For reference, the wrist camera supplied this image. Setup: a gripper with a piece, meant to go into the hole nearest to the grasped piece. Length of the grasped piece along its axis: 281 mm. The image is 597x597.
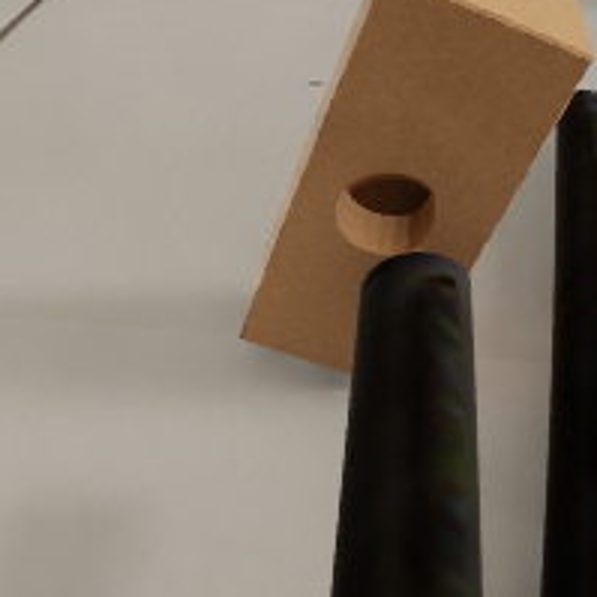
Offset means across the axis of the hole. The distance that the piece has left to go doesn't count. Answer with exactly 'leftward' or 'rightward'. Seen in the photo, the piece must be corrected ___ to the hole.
leftward
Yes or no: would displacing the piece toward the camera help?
No
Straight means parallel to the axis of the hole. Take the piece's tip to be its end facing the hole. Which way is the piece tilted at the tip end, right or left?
Left
